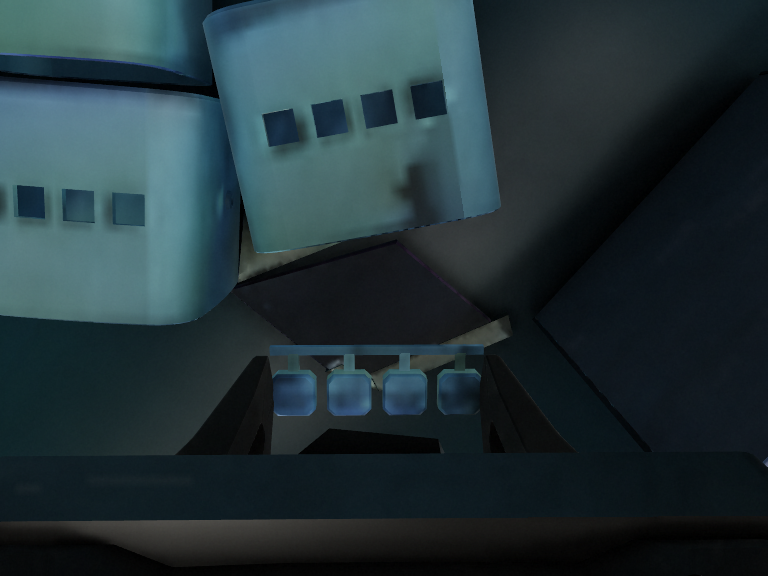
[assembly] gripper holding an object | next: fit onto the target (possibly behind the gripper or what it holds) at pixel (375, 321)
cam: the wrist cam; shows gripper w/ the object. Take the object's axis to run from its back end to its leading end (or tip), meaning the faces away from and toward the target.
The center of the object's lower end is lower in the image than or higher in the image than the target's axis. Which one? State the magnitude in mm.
higher, 14 mm
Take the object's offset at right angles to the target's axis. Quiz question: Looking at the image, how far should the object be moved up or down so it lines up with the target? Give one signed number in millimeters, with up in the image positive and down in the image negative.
-14 mm
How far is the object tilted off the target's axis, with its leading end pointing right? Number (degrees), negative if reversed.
-1
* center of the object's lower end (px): [376, 377]
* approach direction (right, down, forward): [0.00, -0.22, 0.97]
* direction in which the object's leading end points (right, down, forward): [-0.02, -0.19, 0.98]
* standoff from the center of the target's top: 99 mm
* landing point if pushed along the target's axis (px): [378, 287]
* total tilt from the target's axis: 2°
